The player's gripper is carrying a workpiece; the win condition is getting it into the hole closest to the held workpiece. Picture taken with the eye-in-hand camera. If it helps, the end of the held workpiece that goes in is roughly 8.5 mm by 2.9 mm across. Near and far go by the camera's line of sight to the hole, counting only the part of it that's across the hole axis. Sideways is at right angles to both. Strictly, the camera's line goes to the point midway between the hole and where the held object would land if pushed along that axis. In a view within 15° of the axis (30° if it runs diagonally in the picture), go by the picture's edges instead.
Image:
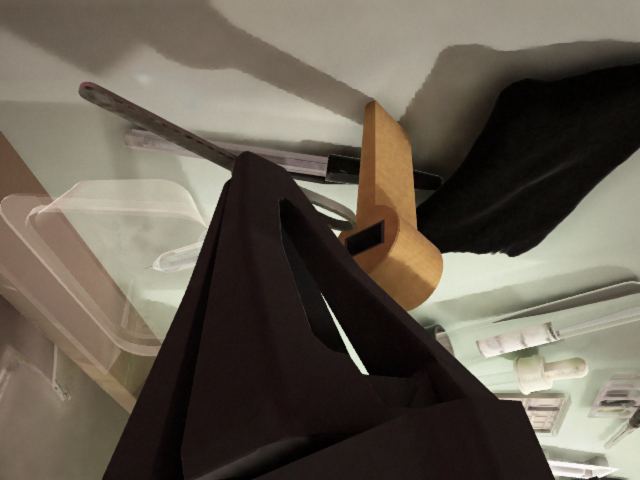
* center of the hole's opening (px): x=363, y=240
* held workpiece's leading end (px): x=352, y=225
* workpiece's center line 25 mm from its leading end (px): x=291, y=195
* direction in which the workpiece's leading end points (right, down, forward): [0.69, 0.31, 0.66]
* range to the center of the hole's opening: 15.9 cm
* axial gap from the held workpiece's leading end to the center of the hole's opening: 4.5 mm
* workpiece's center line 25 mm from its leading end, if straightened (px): x=293, y=177
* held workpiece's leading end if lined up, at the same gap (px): x=354, y=232
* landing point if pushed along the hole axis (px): x=362, y=233
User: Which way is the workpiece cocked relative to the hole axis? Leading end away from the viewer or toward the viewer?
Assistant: away
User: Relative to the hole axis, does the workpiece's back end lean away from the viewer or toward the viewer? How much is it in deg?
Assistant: 10° toward
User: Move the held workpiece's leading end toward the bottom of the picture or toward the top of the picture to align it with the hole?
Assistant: down
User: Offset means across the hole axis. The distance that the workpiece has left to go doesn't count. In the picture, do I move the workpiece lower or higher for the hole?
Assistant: Move it lower in the picture.
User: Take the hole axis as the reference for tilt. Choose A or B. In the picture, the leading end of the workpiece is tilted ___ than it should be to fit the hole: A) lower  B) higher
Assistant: B
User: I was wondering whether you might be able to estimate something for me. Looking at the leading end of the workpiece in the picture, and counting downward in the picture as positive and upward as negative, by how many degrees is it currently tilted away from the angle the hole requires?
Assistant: -9°
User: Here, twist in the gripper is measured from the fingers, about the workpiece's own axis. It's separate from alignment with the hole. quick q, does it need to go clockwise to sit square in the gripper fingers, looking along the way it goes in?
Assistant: no
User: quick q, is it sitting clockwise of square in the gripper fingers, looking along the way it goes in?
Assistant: yes
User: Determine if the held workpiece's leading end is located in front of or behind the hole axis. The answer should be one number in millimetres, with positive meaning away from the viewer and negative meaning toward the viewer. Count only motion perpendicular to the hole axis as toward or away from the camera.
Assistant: 3.0
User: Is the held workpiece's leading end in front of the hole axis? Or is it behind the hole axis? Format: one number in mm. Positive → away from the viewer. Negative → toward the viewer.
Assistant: 3.0
